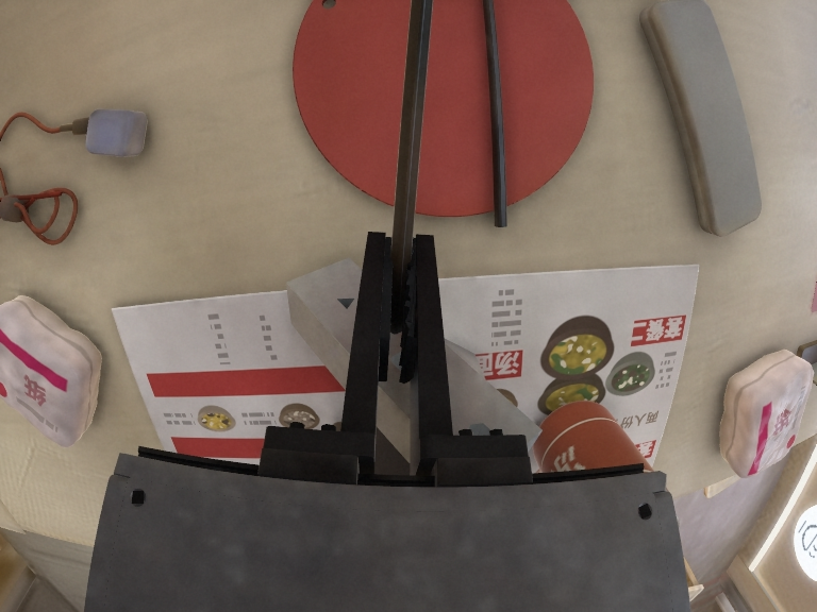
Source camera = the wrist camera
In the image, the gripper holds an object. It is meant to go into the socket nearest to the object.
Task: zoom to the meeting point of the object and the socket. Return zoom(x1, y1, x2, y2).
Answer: zoom(330, 260, 460, 390)
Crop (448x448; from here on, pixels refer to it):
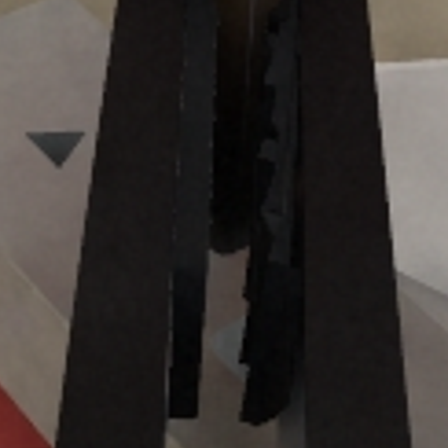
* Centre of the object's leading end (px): (226, 235)
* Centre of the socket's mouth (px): (260, 347)
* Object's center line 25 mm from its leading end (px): (241, 40)
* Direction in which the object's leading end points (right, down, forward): [-0.08, 0.82, 0.56]
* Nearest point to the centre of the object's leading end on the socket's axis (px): (271, 260)
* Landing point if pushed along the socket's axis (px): (217, 323)
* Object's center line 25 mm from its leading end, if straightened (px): (245, 59)
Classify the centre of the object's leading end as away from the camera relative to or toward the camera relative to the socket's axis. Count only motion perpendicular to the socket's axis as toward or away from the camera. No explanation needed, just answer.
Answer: Away
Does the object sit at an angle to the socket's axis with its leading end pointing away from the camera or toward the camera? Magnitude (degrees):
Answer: Toward, 7 degrees
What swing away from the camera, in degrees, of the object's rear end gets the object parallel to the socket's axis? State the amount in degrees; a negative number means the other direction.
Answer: -7
